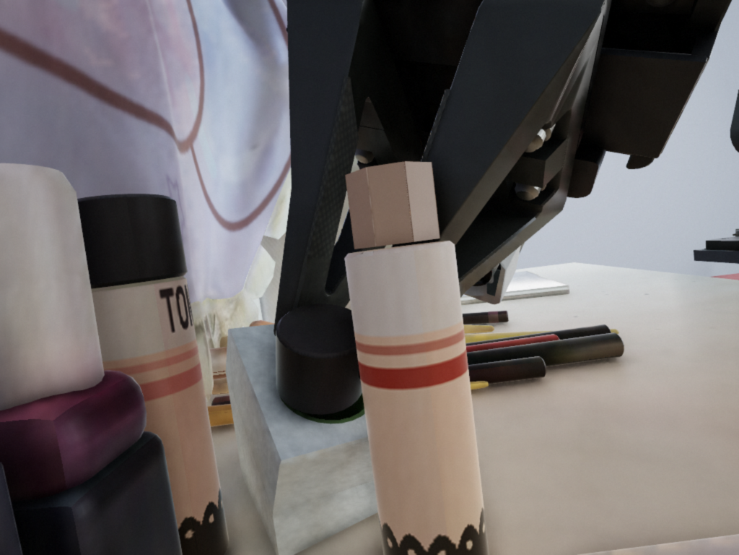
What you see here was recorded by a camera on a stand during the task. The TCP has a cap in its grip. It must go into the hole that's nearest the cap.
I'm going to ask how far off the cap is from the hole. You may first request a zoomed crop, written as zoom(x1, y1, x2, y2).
zoom(220, 260, 430, 470)
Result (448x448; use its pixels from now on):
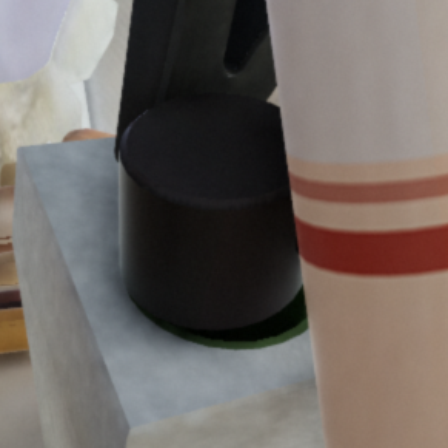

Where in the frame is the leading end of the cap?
(213, 265)

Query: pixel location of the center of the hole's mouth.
(227, 271)

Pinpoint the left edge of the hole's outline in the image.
(133, 255)

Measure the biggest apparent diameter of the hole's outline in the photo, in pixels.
189

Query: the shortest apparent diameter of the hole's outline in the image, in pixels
125

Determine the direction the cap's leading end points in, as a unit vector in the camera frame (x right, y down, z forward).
[-0.10, 0.88, 0.46]

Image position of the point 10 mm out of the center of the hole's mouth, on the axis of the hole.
(241, 197)

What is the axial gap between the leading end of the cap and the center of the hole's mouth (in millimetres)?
1.8

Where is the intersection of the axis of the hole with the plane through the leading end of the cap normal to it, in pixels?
(230, 258)

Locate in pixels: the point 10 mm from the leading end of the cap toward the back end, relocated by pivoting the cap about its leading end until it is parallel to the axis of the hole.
(227, 188)

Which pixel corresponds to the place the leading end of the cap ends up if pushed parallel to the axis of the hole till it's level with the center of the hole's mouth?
(211, 278)

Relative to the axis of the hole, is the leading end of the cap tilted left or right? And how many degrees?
5° right

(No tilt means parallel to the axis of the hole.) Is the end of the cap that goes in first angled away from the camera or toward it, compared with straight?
away

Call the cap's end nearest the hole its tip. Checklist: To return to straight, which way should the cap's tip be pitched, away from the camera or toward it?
The tip should be pitched 3° toward the camera.

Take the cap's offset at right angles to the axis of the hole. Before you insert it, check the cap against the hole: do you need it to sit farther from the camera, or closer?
Farther
